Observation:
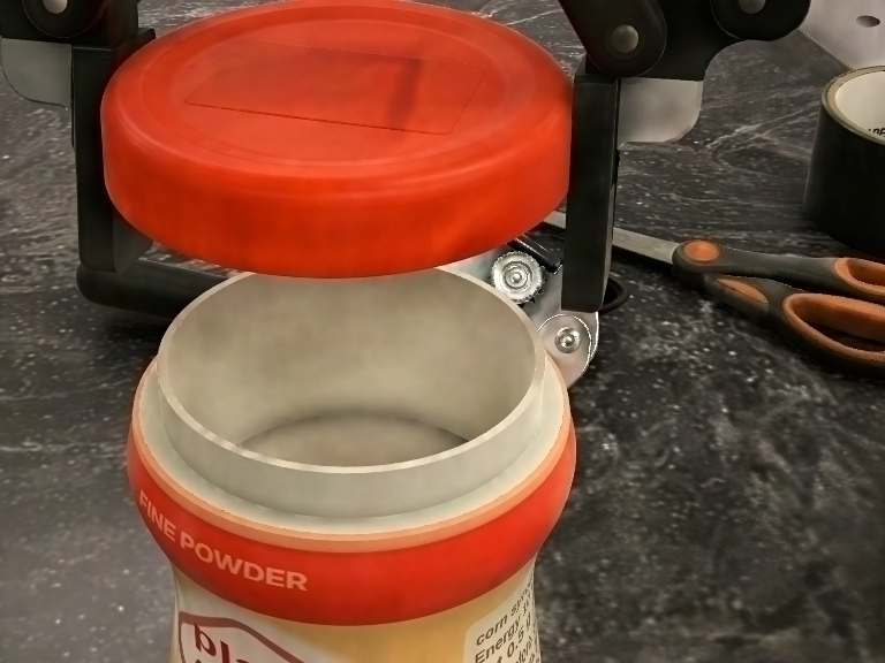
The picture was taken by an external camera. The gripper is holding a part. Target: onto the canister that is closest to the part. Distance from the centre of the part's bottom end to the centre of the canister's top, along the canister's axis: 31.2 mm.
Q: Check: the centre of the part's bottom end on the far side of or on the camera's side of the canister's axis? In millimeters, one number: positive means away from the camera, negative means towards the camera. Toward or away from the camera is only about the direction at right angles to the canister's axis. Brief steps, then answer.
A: Bottom at [341, 160], canister at [352, 350]
Gap along the axis ≈ 31.2 mm
Pushed straight on, it lands at [343, 324]
Its miss has a component of 26.0 px away from the camera
Scale that way ≈ 3.27 px/mm
Offset = 26.0 / 3.27 = 8.0 mm
=> 8.0
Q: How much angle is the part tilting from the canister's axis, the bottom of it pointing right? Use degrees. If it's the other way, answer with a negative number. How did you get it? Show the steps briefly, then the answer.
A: Bottom at [341, 160]
10 mm back along its center line: [339, 102]
If it were straight, that would be at [340, 102]
The difference has a component of 0.8 px left
At about 6.44 px/mm, that's 0.8 / 6.44 = 0.1 mm
Its upper end leans asin(0.1 / 10) = 1° that way, so its bottom points right
=> 1
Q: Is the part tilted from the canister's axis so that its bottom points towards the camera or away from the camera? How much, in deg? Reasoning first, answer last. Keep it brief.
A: Bottom at [341, 160]
10 mm back along its center line: [339, 102]
If it were straight, that would be at [340, 102]
The difference has a component of 0.2 px away from the camera
At about 2.72 px/mm, that's 0.2 / 2.72 = 0.1 mm
Its upper end leans asin(0.1 / 10) = 1° that way, so its bottom points towards the camera
=> 1° towards
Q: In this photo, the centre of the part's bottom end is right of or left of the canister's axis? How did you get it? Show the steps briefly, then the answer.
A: Bottom at [341, 160], canister at [352, 350]
Gap along the axis ≈ 31.2 mm
Pushed straight on, it lands at [343, 324]
Its miss has a component of 8.5 px left
Scale that way ≈ 5.96 px/mm
Offset = 8.5 / 5.96 = 1.4 mm
=> left
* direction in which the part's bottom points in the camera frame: [-0.01, 0.84, 0.54]
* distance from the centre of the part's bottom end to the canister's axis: 8.1 mm
